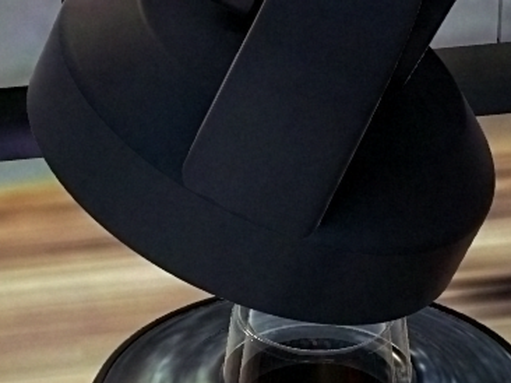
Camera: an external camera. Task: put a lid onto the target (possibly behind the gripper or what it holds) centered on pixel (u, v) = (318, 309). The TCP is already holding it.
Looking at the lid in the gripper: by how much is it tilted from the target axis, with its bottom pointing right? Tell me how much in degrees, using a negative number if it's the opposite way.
-23

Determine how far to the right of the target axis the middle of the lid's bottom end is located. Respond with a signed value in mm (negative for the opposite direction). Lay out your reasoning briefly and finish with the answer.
Bottom at (246,168), target at (318,309)
Gap along the axis ≈ 18.2 mm
Pushed straight on, it lands at (247,265)
Its miss has a component of 70.7 px left
Scale that way ≈ 6.09 px/mm
Offset = 70.7 / 6.09 = 11.6 mm
Answer: -11.6

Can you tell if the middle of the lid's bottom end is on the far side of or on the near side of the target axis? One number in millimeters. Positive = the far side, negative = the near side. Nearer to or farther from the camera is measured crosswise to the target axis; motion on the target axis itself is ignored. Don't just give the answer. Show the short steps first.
Bottom at (246,168), target at (318,309)
Gap along the axis ≈ 18.2 mm
Pushed straight on, it lands at (247,265)
Its miss has a component of 44.3 px to the far side
Scale that way ≈ 3.17 px/mm
Offset = 44.3 / 3.17 = 14.0 mm
Answer: 14.0

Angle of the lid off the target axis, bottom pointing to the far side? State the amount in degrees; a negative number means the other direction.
5
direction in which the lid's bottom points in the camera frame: [-0.39, 0.73, 0.56]
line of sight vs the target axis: 58 degrees
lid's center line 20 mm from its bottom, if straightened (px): (245,56)
